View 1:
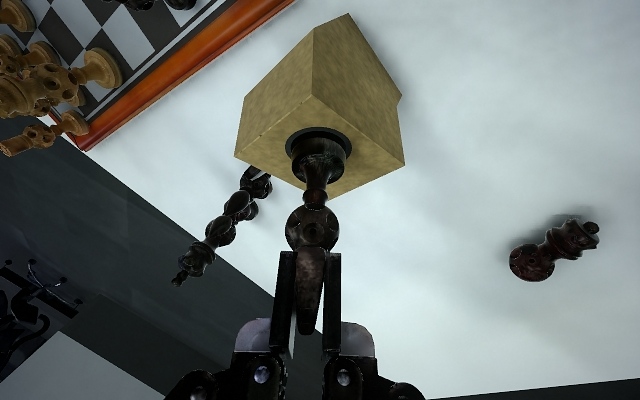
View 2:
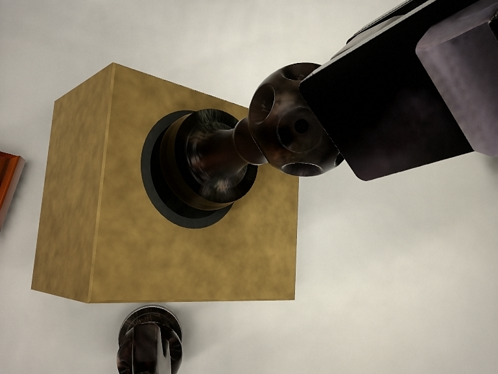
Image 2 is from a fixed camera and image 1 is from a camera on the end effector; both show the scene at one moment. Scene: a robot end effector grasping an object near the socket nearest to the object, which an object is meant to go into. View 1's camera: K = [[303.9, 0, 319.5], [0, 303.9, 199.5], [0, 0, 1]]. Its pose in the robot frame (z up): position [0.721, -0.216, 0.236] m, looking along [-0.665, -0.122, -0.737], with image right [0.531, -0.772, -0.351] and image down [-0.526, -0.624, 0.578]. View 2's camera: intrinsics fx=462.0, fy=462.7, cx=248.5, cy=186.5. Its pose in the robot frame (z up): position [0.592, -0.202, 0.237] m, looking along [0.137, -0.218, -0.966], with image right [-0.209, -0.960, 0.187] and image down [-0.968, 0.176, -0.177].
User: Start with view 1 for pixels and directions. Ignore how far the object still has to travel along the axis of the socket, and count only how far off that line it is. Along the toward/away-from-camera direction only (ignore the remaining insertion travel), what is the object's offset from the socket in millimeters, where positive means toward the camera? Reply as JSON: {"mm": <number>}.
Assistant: {"mm": 1.5}
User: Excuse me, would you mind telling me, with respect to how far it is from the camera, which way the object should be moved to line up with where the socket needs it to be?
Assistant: Farther from the camera
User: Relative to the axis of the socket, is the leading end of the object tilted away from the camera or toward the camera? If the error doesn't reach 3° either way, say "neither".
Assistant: Away
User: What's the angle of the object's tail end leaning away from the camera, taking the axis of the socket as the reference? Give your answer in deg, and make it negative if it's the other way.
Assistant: -8
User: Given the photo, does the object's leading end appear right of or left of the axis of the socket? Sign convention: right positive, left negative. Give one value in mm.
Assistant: +0.1
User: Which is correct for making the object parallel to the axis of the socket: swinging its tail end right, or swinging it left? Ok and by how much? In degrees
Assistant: 1° right
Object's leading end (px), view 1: [318, 156]
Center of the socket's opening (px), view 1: [318, 149]
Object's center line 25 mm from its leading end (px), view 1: [316, 192]
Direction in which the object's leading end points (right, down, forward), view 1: [0.03, -0.80, 0.59]
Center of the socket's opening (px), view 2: [194, 169]
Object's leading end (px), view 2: [203, 162]
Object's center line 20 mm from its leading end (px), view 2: [239, 145]
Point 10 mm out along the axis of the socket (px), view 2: [213, 165]
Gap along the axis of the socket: 6.2 mm
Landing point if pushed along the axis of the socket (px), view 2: [192, 164]
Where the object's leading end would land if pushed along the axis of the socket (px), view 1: [318, 147]
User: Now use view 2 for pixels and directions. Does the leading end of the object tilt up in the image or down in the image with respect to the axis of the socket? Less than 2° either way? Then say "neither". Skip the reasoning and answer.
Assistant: Down
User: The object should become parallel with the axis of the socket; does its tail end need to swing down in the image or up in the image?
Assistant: Down
